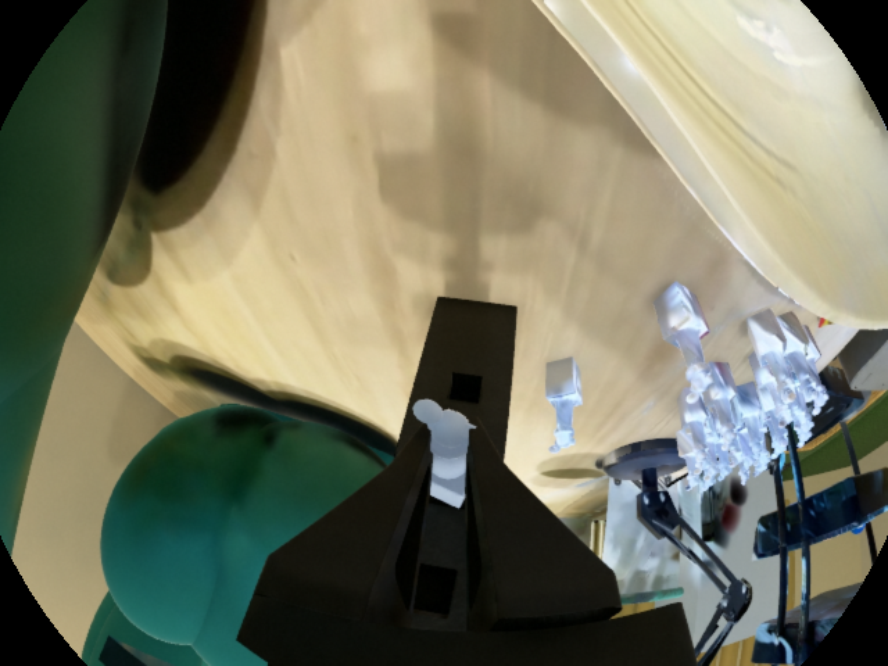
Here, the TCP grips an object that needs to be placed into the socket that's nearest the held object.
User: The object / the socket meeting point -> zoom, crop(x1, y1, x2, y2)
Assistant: crop(370, 380, 520, 530)
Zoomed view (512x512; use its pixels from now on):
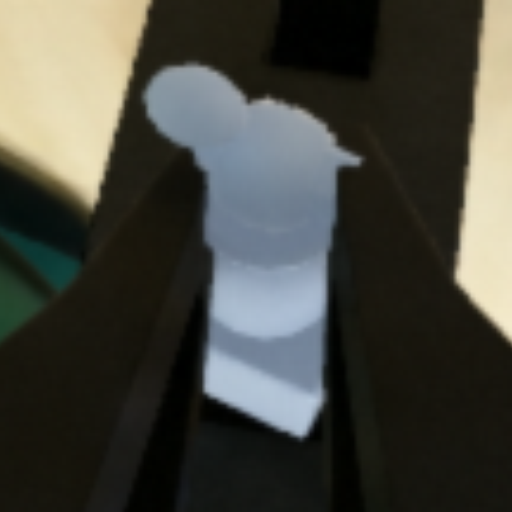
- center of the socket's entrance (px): (263,347)
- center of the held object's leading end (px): (264,332)
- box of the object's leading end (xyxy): [151, 228, 374, 440]
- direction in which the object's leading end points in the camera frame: [0.00, 0.61, 0.79]
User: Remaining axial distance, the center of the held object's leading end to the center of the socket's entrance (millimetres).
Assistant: Hard to tell when looking along the axis: about 0 to 12 mm. A look from the side would settle it.
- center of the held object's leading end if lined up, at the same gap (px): (263,346)
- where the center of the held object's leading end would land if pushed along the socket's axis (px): (264,333)
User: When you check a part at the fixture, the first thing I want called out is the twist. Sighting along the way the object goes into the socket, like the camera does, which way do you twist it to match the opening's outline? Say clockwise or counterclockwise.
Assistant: counterclockwise
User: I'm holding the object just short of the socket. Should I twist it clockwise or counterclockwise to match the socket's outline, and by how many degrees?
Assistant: Counterclockwise, 16 degrees.
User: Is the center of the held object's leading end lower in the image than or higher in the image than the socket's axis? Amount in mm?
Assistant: higher, 2.1 mm
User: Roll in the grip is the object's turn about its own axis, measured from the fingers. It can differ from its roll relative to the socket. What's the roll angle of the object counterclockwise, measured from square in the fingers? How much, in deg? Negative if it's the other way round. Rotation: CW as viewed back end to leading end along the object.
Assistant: -23
